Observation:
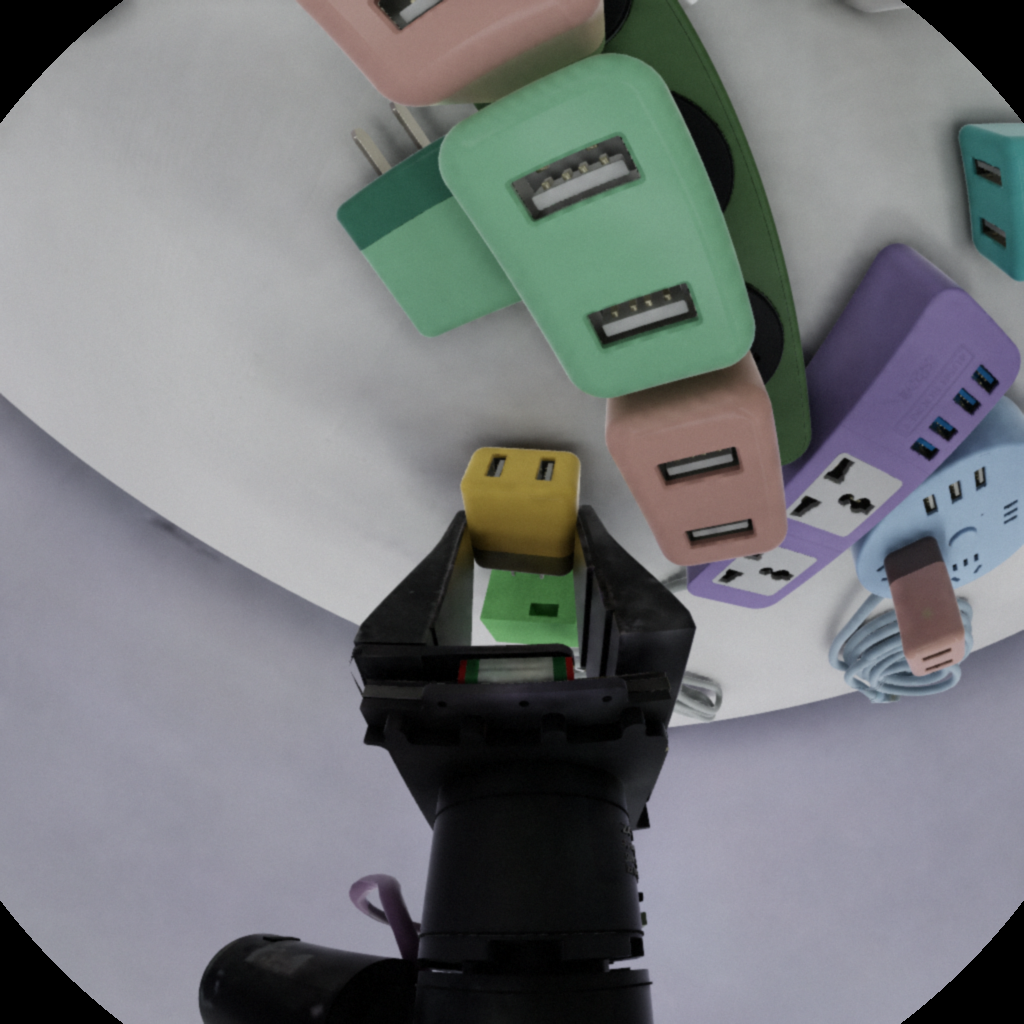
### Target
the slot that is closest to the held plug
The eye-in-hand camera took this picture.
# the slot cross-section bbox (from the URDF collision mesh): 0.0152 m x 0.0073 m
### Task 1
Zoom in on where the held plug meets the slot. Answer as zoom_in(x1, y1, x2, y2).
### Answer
zoom_in(430, 500, 580, 650)
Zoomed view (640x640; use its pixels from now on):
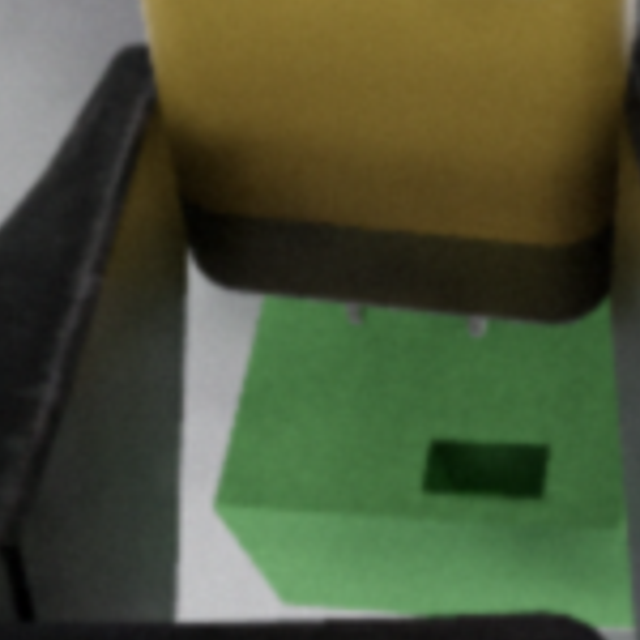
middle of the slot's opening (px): (485, 469)
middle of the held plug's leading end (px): (419, 317)
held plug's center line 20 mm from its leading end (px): (411, 192)
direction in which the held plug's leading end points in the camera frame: [0.07, 0.72, 0.69]
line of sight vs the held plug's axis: 38.3°
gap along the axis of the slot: 35.9 mm
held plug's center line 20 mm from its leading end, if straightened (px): (374, 213)
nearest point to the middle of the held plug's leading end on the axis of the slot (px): (420, 319)
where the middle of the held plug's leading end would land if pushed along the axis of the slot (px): (485, 467)
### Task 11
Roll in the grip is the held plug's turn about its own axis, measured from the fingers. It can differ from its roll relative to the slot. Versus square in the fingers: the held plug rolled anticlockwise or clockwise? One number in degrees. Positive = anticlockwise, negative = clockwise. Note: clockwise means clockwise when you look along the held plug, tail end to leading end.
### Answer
-10.8
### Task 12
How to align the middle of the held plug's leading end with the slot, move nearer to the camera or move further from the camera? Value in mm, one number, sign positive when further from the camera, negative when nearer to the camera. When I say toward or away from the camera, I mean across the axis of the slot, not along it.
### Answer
-0.3
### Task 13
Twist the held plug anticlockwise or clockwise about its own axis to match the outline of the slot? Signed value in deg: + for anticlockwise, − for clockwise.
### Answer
-1.1
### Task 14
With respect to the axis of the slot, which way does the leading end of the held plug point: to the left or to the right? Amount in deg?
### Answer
12.1° left
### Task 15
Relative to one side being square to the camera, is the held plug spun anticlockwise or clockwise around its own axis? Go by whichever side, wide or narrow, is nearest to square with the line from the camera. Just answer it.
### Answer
clockwise
